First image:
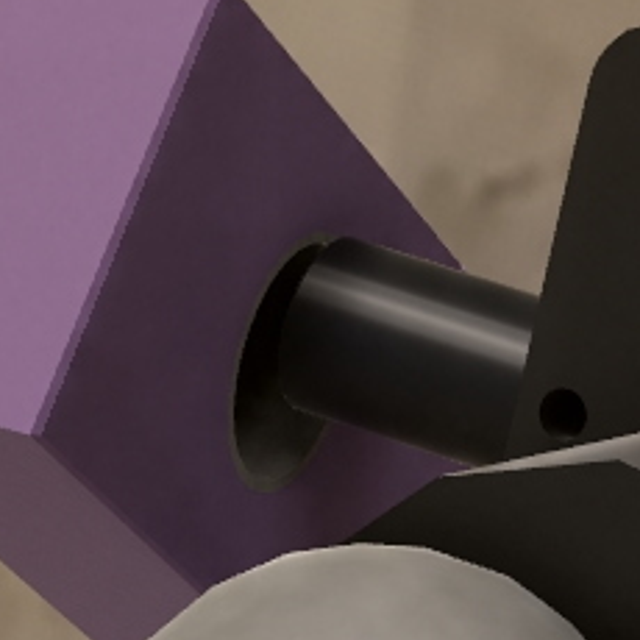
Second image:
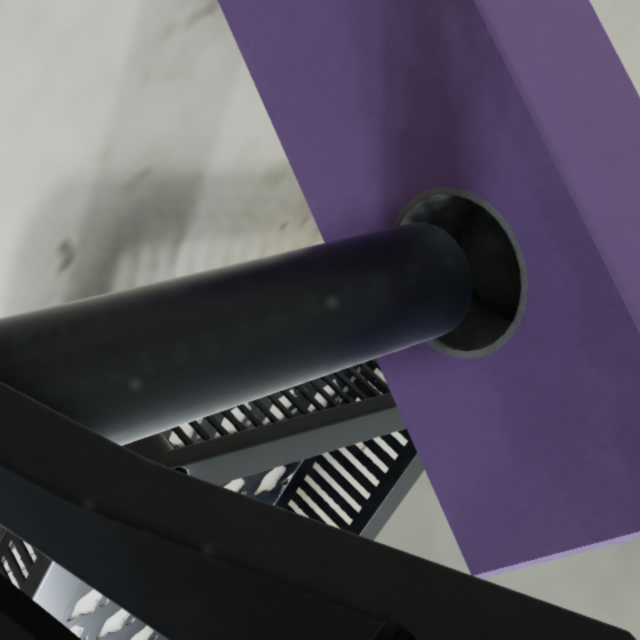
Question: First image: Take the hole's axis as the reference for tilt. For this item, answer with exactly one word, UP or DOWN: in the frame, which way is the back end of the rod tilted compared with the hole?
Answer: DOWN

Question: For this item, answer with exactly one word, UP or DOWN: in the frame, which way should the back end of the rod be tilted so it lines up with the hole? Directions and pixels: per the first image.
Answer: UP

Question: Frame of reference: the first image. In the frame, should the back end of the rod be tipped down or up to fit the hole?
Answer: up

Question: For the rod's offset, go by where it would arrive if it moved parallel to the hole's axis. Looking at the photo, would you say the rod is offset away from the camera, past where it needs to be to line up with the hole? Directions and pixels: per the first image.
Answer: Yes

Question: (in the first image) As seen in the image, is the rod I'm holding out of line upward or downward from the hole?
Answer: upward

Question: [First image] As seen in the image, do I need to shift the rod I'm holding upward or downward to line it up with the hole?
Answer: downward

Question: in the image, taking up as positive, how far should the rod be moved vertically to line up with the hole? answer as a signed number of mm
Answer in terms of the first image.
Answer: -4.3 mm
